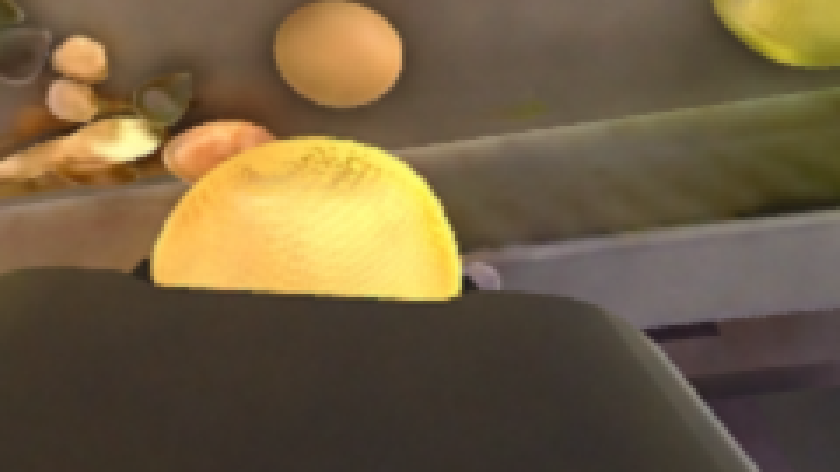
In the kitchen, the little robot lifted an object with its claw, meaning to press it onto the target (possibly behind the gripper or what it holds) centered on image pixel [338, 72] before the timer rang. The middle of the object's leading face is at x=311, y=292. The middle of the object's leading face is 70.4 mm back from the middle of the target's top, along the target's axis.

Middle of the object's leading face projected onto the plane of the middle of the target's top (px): x=324, y=108

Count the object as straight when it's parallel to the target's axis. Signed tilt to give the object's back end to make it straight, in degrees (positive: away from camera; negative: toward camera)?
+4°

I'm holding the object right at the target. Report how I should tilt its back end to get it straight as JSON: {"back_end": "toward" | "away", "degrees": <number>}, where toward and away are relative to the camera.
{"back_end": "away", "degrees": 4}

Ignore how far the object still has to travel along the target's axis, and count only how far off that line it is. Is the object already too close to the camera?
No

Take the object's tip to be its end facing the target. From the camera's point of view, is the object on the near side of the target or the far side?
The far side.
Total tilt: 5 degrees
